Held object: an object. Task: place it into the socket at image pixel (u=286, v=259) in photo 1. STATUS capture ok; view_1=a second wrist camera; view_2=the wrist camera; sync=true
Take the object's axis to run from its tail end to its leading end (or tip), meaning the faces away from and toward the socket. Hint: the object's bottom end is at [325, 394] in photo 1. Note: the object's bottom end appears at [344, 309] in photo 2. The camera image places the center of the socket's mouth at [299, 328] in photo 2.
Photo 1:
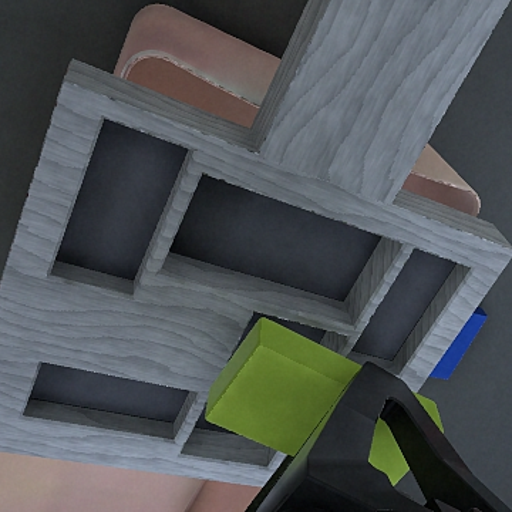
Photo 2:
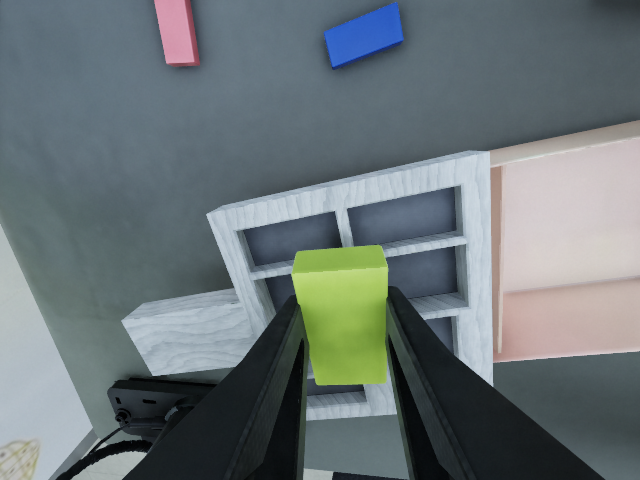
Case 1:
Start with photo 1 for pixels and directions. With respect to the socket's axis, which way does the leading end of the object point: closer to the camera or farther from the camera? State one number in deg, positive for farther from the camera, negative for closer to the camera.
6.4
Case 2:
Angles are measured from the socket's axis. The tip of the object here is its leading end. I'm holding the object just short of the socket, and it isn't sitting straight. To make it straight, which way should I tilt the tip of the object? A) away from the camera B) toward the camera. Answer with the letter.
B
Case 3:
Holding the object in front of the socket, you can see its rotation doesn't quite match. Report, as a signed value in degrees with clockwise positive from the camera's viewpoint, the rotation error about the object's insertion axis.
+6.5 degrees
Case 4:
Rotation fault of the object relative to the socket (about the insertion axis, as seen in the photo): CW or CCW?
CW
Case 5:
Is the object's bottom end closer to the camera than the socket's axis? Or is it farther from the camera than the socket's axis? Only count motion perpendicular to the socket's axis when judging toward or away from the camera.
Farther
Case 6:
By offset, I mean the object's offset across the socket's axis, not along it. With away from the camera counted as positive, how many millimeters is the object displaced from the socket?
34.3 mm
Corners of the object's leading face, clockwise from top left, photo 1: [261, 313], [436, 401], [379, 463], [208, 388]
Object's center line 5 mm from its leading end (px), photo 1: [326, 406]
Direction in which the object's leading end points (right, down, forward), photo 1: [-0.07, -0.48, 0.87]
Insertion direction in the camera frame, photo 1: [-0.23, -0.54, 0.81]
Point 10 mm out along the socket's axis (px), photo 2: [296, 342]
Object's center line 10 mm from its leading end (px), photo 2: [345, 330]
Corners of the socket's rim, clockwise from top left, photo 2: [251, 280], [317, 269], [343, 371], [285, 376]
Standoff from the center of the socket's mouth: 19.9 mm
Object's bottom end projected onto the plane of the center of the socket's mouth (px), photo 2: [344, 283]
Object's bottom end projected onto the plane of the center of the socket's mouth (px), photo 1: [311, 348]
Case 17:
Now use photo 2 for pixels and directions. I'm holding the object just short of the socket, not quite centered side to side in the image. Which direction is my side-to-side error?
Rightward.
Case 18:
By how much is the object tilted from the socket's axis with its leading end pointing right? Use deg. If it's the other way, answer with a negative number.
-3.6
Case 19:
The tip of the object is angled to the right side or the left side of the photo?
It is angled to the left side.
